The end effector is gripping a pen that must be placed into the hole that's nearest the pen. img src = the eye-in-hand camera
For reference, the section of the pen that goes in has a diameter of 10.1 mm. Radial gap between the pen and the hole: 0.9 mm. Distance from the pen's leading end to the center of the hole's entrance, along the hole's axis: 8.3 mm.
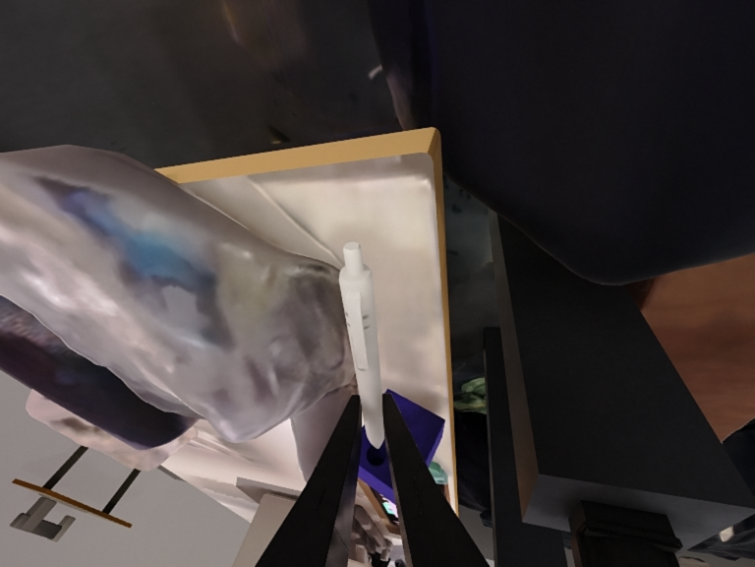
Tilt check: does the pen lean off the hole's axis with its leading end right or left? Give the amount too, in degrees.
0 degrees
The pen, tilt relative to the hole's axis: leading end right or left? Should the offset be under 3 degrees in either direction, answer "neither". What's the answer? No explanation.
neither
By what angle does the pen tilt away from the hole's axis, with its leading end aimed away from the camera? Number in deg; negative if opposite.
+1
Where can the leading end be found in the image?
(377, 448)
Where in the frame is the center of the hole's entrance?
(376, 454)
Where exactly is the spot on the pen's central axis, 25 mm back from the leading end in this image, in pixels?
(375, 430)
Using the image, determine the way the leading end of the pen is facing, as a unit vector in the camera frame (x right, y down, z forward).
[0.05, 0.75, 0.66]
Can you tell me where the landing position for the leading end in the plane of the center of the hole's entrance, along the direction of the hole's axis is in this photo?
(378, 454)
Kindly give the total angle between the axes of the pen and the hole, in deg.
1
